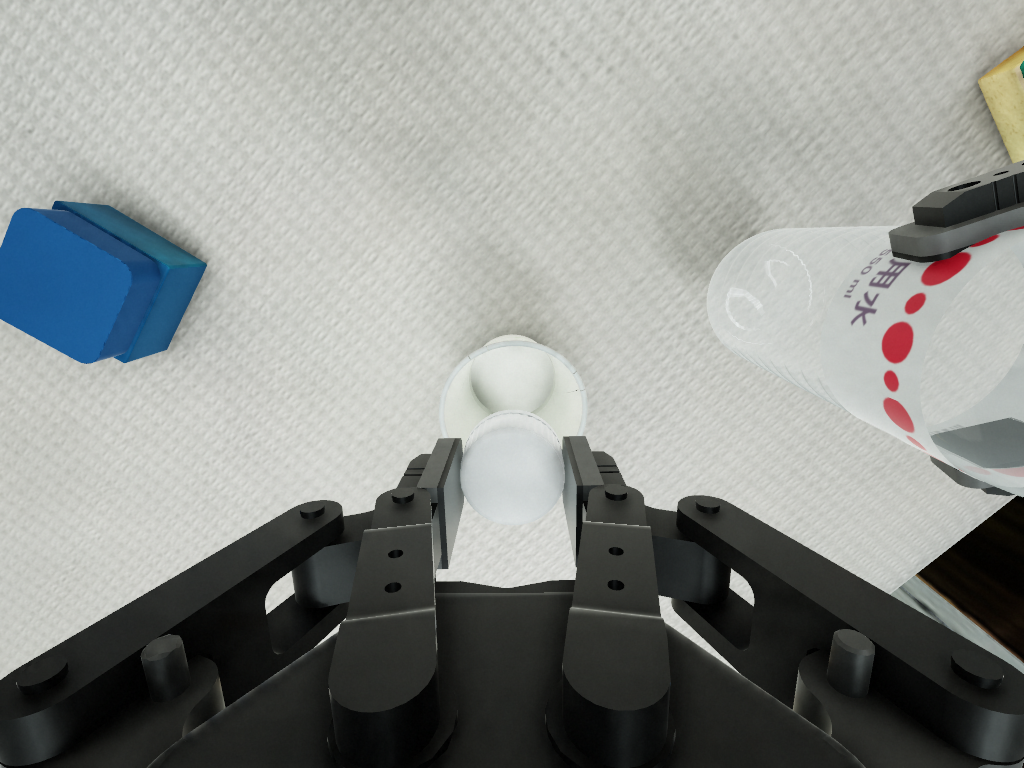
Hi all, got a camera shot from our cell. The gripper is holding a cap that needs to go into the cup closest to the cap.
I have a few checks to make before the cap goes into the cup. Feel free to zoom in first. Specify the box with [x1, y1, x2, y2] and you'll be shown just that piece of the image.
[370, 220, 700, 550]
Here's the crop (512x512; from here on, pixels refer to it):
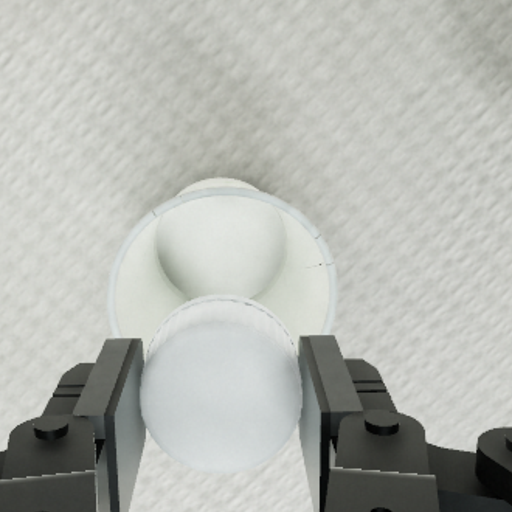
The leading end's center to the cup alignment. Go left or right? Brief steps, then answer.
Leading end at (222,366), cup at (224,304)
Gap along the axis ≈ 79.8 mm
Pushed straight in, it lands at (219,262)
Its miss has a component of 3.9 px left
Scale that way ≈ 3.24 px/mm
Offset = 3.9 / 3.24 = 1.2 mm
So: right
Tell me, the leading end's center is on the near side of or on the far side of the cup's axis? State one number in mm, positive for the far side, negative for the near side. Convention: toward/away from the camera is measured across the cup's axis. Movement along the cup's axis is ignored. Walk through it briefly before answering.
Leading end at (222,366), cup at (224,304)
Gap along the axis ≈ 79.8 mm
Pushed straight in, it lands at (219,262)
Its miss has a component of 42.1 px to the near side
Scale that way ≈ 3.09 px/mm
Offset = 42.1 / 3.09 = 13.6 mm
So: -13.6
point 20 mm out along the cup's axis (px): (225,327)
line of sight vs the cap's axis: 21 deg
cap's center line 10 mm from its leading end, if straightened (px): (222,387)
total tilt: 3 deg
